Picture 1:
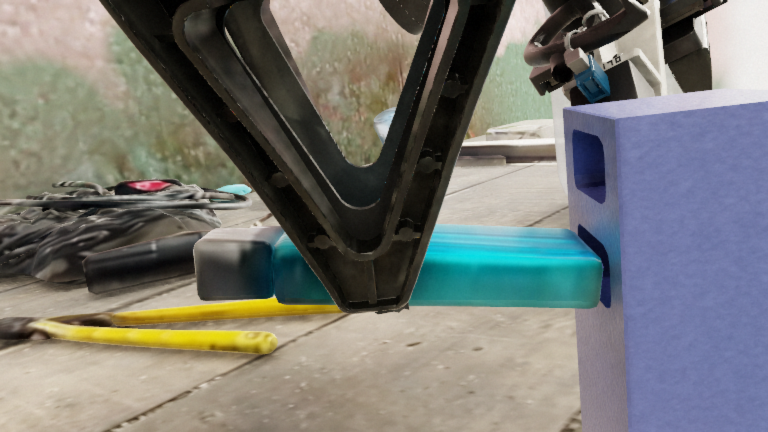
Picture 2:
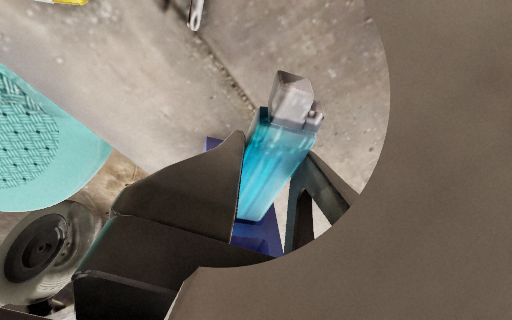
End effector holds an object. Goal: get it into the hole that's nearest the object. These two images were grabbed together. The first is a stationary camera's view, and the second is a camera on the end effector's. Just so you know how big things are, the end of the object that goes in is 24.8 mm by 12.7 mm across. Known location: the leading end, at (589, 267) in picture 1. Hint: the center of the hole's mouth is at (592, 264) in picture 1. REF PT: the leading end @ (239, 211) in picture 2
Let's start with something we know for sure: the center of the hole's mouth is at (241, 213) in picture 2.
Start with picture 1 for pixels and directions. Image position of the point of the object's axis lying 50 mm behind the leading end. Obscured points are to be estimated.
(356, 264)

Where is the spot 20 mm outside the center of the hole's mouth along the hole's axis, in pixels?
(499, 273)

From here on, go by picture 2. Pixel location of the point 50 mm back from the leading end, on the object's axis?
(270, 147)

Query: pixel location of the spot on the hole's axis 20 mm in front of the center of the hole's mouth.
(254, 188)

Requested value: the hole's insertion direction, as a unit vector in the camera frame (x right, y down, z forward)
[-0.35, 0.73, 0.58]

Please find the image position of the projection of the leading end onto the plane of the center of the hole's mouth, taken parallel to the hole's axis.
(238, 212)

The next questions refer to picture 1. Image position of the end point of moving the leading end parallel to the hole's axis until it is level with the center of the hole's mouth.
(594, 267)

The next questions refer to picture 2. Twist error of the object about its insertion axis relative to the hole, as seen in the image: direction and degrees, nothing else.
clockwise 2°

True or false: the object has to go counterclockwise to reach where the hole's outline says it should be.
True.

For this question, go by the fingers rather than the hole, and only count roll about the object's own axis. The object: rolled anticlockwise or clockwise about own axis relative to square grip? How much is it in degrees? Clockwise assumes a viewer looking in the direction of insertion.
Anticlockwise, 9 degrees

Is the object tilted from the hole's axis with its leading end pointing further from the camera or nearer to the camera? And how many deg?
Further, 9 degrees

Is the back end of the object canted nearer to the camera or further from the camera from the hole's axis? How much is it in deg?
Nearer, 9 degrees

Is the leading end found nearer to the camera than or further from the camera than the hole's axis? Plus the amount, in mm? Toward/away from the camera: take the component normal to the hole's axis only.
Nearer, 1 mm

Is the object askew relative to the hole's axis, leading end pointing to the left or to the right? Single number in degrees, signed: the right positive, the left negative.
0

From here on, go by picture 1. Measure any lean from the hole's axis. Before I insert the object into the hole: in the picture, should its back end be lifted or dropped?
Dropped

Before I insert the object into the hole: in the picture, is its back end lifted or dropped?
Lifted
